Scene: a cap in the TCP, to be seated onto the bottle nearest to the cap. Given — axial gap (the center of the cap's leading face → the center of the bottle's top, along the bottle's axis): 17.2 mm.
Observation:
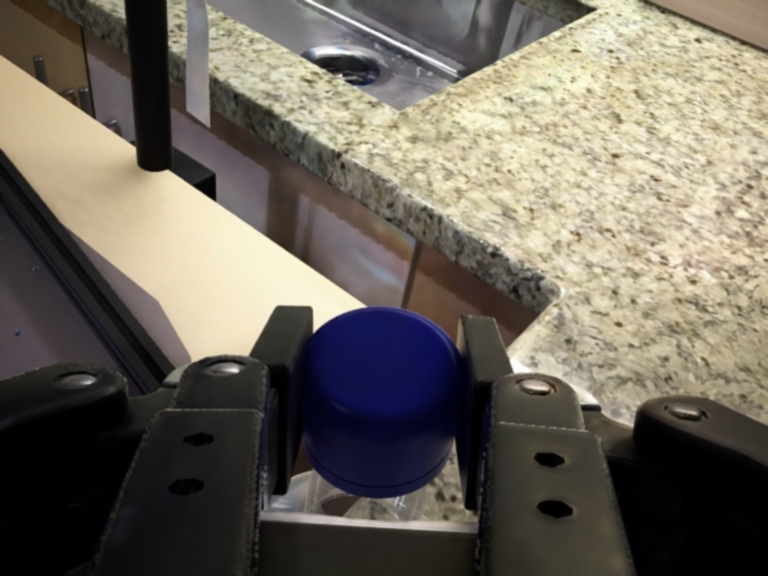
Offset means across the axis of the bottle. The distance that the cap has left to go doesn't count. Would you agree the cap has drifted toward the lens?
No
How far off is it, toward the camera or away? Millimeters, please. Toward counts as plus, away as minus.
-2.4 mm
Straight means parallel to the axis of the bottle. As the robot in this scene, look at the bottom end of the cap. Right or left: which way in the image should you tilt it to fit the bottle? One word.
left
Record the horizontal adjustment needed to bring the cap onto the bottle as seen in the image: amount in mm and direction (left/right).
0.8 mm right
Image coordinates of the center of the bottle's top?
(367, 488)
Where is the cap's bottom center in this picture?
(377, 431)
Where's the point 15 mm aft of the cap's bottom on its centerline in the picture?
(380, 383)
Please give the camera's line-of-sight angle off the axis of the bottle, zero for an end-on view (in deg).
31
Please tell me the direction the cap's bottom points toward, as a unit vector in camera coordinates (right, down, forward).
[-0.04, 0.72, 0.69]
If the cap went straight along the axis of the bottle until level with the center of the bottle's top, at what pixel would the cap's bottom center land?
(366, 478)
